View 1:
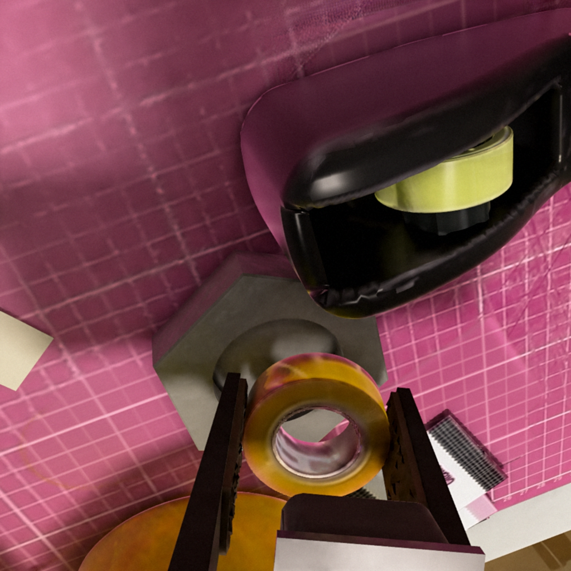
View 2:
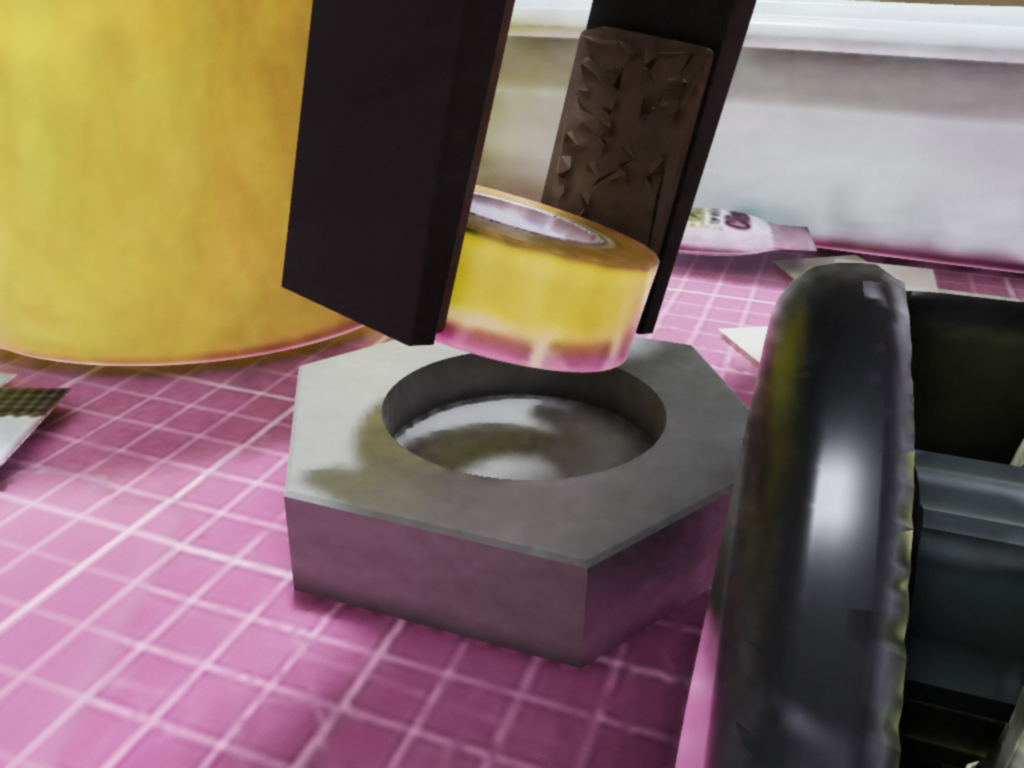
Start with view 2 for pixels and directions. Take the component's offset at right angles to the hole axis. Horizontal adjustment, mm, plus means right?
6 mm
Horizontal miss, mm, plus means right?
-6 mm
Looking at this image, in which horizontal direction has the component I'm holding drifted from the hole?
To the left.
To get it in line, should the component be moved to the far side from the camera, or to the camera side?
To the far side from the camera, 5 mm.
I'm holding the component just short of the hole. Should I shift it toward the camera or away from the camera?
I should shift it away from the camera.
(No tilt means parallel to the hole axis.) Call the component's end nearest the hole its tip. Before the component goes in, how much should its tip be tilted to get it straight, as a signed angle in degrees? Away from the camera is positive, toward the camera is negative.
+6°
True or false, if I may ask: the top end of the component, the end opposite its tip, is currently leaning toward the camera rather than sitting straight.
False
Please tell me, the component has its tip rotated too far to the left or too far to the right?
Too far to the left.
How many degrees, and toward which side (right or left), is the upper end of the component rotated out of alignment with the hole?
15° to the right
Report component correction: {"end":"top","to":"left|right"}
{"end":"top","to":"left"}
